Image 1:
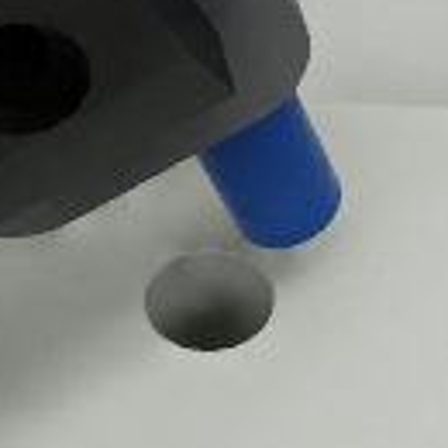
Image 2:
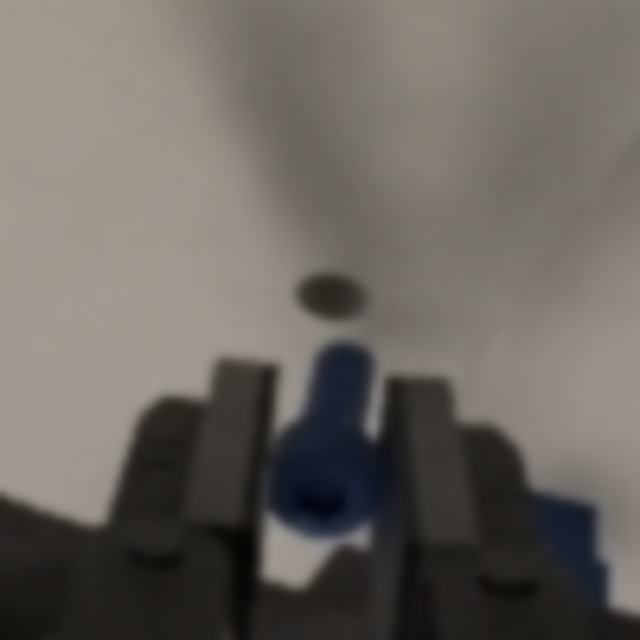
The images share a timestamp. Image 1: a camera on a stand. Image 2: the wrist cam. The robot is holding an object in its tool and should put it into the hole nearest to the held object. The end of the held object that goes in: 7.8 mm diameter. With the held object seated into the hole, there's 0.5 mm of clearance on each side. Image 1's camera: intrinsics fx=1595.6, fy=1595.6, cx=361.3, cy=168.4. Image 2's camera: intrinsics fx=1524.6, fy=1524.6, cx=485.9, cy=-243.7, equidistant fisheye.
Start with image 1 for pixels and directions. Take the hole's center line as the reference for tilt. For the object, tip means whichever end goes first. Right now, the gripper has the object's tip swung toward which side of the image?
Right
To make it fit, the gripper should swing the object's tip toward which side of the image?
Left
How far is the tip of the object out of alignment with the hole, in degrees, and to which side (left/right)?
19 degrees, right
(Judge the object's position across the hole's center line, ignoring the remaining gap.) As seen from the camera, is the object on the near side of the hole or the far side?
far
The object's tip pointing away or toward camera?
away
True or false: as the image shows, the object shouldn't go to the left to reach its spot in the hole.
False
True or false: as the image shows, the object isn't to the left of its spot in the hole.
True
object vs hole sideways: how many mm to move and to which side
5.6 mm, left
